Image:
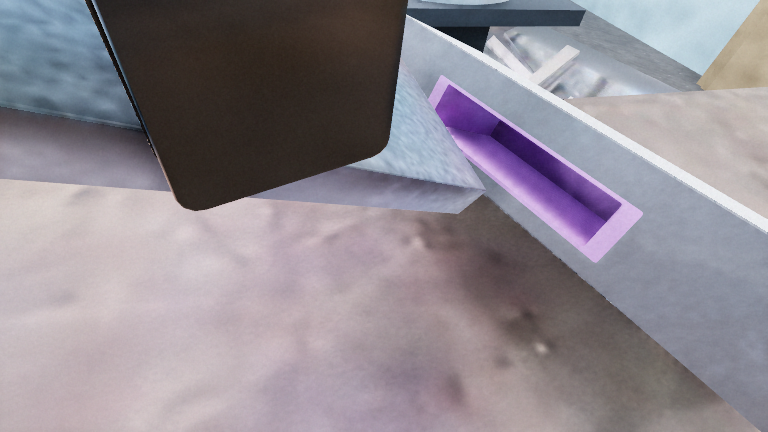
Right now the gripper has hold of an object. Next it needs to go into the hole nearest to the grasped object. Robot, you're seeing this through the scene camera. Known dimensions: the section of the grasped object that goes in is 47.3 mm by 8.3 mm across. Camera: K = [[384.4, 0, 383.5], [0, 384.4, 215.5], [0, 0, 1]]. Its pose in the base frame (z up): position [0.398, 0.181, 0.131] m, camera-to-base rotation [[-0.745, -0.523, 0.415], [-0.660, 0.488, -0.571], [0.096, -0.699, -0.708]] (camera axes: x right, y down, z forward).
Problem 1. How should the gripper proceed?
Tilt the object's rear end 5° down in the image, pivoting on its leading end. Turn it 15° counterclockwise, as seen from its rear end. Shift the object 3.6 mm down in the image and 16.9 mm closer to the camera. Then slide it straight in.
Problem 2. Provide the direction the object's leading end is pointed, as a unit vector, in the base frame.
[-0.22, -0.85, -0.48]
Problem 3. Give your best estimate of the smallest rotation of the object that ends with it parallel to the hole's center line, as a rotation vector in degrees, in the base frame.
[-5, 1, 0]
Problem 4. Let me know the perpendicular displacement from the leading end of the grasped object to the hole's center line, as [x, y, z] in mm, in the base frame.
[-16.8, 3.0, 2.7]
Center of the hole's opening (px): (507, 155)
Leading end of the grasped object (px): (425, 123)
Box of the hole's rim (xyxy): [427, 83, 622, 248]
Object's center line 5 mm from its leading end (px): (412, 118)
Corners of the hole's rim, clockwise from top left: (448, 83), (622, 204), (582, 248), (427, 122)
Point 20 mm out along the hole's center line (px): (456, 147)
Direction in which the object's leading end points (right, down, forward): [0.68, 0.04, 0.73]
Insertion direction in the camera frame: [0.71, -0.03, 0.70]
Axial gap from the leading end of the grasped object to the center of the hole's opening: 10.7 mm
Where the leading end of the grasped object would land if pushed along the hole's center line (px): (451, 129)
